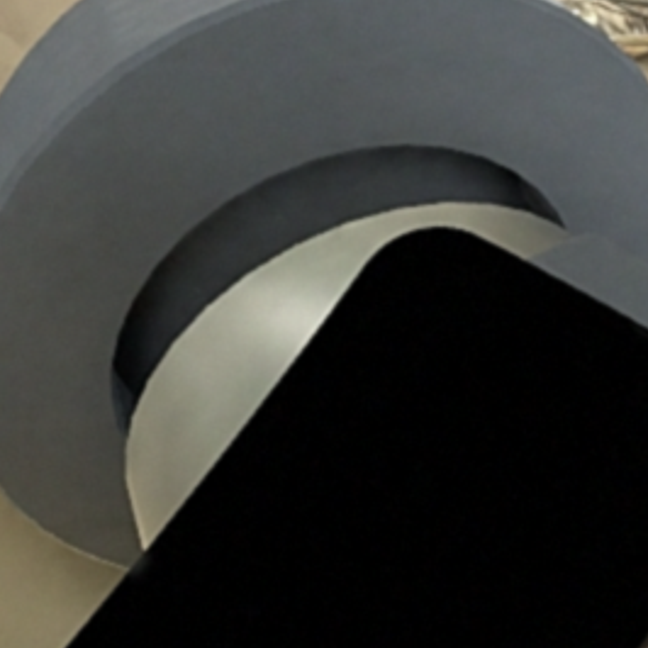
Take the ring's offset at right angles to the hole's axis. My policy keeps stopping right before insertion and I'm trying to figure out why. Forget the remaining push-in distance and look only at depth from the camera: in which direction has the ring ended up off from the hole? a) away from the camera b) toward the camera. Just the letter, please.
b
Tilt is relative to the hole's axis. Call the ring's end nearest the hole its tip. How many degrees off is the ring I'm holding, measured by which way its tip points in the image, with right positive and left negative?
-2°
